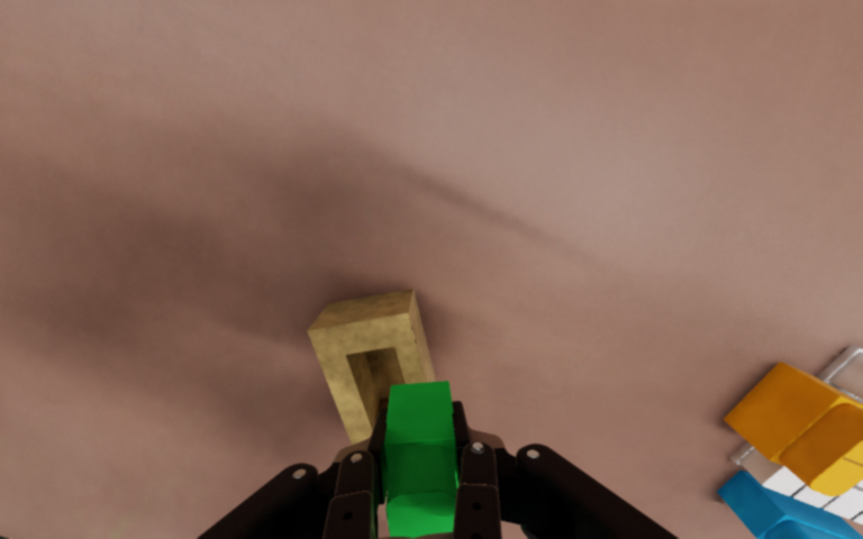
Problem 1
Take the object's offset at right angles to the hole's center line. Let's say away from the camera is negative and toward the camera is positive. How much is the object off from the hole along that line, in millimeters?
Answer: +4.5 mm
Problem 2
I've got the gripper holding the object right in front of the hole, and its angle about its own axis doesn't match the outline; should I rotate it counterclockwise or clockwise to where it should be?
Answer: Rotate it 8.2° counterclockwise.
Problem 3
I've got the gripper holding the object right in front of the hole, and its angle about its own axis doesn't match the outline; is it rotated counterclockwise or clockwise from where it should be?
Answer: It's rotated 8.2° clockwise from where it should be.
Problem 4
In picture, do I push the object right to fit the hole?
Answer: No
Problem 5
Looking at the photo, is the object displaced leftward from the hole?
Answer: No
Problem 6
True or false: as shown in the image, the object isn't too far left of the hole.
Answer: True
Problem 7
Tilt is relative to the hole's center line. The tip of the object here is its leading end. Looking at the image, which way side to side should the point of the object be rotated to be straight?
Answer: Right
